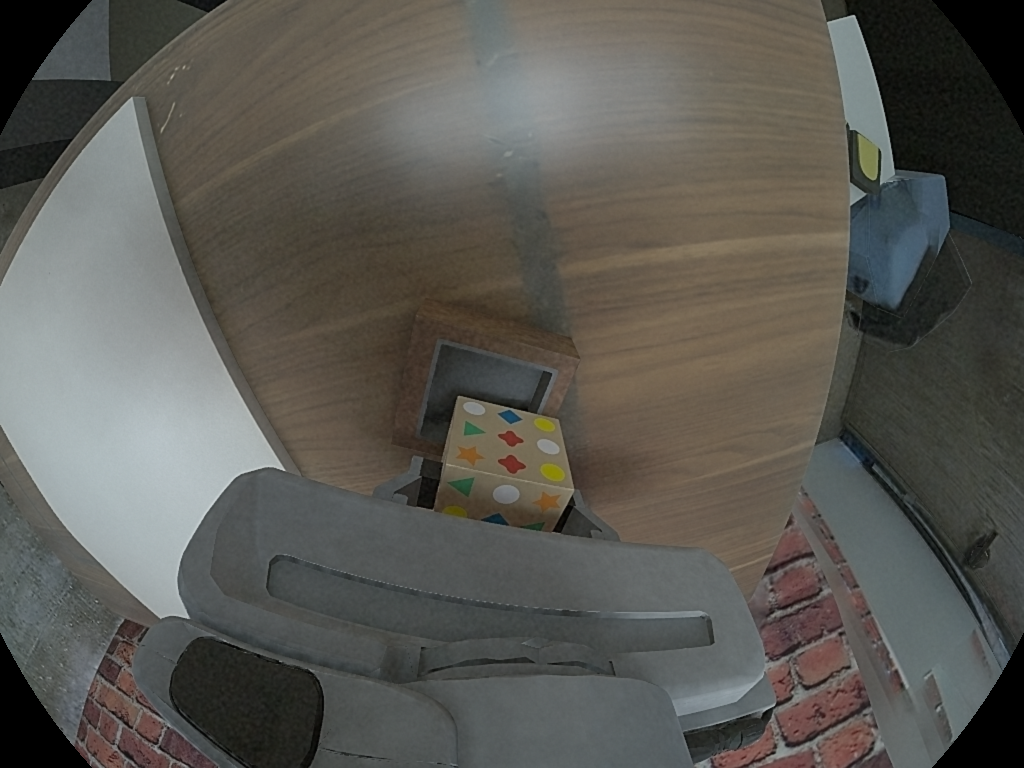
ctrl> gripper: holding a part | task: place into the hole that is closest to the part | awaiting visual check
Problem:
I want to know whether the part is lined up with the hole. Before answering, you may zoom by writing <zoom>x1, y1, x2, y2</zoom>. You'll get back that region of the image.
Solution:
<zoom>310, 250, 640, 580</zoom>
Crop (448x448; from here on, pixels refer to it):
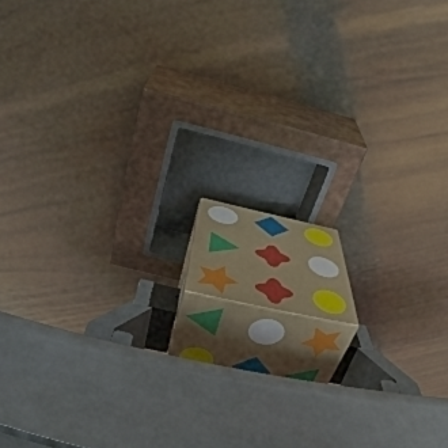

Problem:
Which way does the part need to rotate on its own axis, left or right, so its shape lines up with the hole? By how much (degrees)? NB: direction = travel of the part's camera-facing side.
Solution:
1.0° right

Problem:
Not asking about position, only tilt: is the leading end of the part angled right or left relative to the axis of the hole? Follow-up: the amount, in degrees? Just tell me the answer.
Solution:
0.7° right

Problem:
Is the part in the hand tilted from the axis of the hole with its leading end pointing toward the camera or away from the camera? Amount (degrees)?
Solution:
1.1° away

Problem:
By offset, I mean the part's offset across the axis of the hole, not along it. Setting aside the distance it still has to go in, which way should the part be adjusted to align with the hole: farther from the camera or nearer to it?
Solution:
Nearer

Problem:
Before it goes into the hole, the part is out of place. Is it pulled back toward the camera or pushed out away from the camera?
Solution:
Pushed out

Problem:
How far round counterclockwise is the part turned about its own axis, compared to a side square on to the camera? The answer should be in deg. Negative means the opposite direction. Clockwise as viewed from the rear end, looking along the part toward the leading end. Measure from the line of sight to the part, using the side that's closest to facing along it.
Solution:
-14.5

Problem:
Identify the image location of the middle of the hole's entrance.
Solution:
(234,211)

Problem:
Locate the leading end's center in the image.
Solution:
(252,268)

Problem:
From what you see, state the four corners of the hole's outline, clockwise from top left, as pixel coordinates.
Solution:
(178,127), (330,167), (282,282), (148,251)

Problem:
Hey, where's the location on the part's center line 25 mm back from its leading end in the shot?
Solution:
(251,310)

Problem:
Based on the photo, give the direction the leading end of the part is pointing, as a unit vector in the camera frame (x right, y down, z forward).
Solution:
[-0.03, -0.47, 0.88]

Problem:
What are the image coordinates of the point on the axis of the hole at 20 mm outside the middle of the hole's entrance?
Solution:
(233,243)

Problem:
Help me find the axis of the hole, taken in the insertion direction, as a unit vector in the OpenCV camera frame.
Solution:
[-0.04, -0.49, 0.87]

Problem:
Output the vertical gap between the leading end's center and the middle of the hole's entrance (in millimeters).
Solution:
1.8

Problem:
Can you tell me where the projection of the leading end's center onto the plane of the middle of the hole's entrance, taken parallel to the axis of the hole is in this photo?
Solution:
(252,265)

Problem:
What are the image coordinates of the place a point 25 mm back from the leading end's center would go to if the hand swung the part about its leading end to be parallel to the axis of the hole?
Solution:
(252,310)
